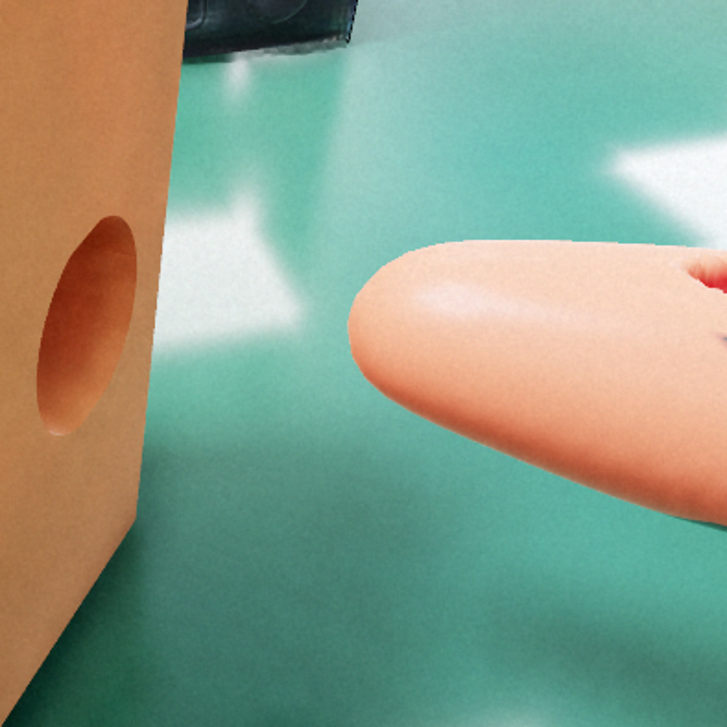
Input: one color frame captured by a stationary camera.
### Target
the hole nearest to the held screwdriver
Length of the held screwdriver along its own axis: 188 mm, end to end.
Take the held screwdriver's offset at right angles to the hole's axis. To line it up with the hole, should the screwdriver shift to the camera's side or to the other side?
the camera's side
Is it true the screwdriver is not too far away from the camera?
No
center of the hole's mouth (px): x=91, y=329
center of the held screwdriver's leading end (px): x=351, y=309
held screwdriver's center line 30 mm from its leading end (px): x=687, y=383
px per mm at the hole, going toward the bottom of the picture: 8.2
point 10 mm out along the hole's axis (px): x=167, y=350
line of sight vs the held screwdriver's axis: 86°
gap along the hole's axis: 27.8 mm
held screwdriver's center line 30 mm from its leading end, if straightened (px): x=685, y=385
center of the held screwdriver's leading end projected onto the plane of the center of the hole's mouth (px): x=118, y=256
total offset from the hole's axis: 9.7 mm
